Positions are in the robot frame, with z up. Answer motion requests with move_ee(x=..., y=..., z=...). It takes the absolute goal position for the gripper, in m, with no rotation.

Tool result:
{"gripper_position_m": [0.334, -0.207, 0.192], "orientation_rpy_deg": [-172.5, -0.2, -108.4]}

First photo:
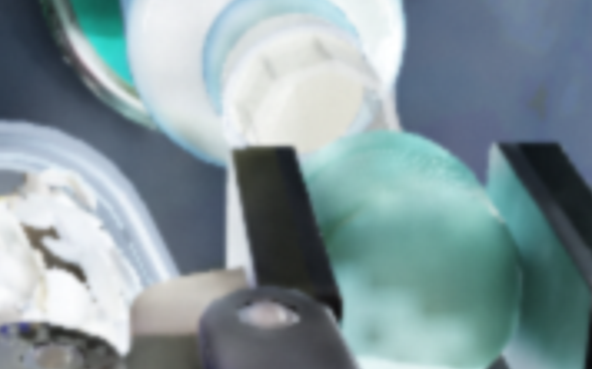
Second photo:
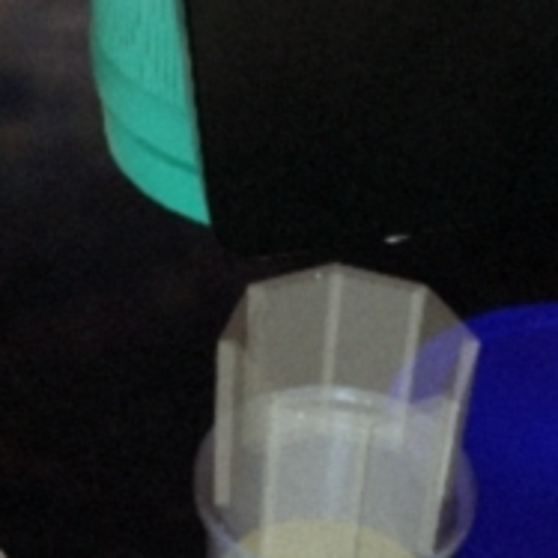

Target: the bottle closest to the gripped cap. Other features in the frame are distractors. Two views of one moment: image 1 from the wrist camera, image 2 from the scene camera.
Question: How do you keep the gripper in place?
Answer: move_ee(x=0.334, y=-0.207, z=0.192)
